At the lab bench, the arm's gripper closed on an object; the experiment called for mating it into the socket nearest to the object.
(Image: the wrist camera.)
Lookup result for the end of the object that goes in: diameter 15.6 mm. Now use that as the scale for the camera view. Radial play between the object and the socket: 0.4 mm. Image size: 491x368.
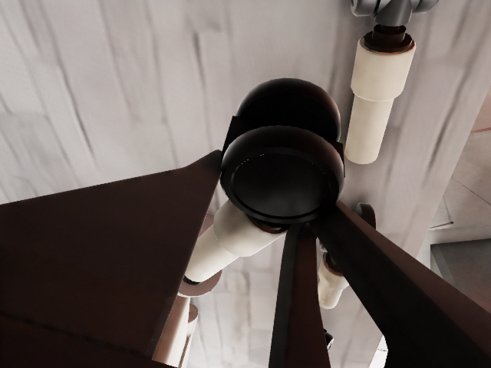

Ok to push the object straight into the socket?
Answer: No. Tilt the object's rear end 16° left and 14° toward the bottom of the picture, pivoting on its leading end. Then guide it straight in.
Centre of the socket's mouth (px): (194, 266)
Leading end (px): (196, 264)
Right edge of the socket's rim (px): (212, 267)
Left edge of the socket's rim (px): (176, 266)
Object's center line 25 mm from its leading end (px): (222, 242)
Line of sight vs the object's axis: 30°
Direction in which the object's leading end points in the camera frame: [-0.50, 0.51, 0.70]
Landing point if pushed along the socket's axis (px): (194, 266)
